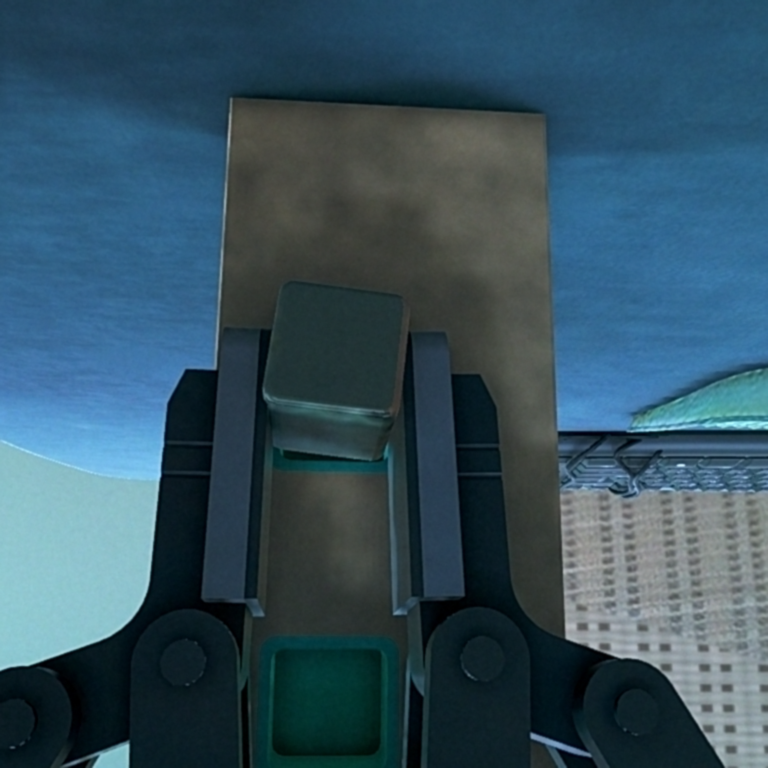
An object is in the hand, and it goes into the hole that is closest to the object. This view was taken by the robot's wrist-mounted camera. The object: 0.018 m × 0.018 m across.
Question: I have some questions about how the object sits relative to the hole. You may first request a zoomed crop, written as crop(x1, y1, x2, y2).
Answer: crop(160, 290, 430, 560)
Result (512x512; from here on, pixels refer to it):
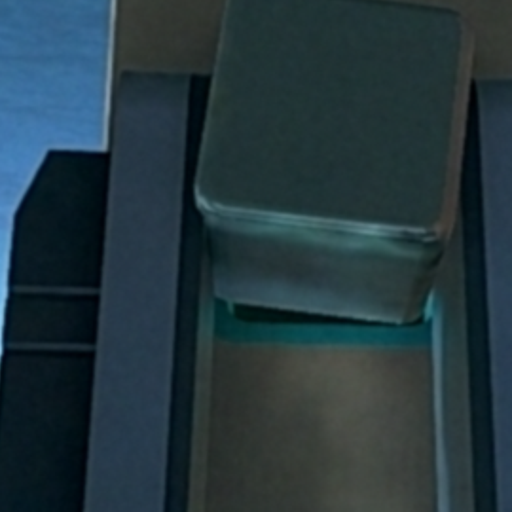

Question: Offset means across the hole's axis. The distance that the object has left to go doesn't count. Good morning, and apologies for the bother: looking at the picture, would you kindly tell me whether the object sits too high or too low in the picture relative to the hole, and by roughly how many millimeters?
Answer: Too low, by 2.2 mm

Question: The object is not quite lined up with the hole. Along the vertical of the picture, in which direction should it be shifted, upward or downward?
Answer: Upward

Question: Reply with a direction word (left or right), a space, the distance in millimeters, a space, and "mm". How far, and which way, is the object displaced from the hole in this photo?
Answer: left 0.7 mm

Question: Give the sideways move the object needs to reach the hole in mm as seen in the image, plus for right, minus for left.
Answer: +0.7 mm

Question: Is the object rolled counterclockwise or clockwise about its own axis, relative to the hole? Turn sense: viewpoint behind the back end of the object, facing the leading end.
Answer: Clockwise

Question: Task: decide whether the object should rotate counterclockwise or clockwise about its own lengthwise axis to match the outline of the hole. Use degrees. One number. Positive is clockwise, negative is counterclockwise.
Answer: -6

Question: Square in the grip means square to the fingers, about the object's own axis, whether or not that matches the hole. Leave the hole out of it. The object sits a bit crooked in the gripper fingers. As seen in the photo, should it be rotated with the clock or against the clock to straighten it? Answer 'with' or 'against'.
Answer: against

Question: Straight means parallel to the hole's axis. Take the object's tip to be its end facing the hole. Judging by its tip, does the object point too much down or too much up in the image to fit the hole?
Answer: down

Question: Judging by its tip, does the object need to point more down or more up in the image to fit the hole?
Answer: up
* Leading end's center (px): [328, 212]
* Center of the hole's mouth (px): [333, 222]
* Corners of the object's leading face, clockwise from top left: [236, 99], [445, 127], [423, 329], [203, 301]
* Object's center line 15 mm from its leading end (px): [334, 146]
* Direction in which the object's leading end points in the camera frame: [-0.09, 0.35, 0.93]
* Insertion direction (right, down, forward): [-0.08, 0.23, 0.97]

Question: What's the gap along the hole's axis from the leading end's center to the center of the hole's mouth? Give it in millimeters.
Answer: Hard to tell from nearly end-on: about 1 to 17 mm. A side view would settle it.
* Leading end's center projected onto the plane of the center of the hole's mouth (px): [325, 245]
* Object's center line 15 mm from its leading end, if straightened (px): [331, 169]
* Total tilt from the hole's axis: 7°
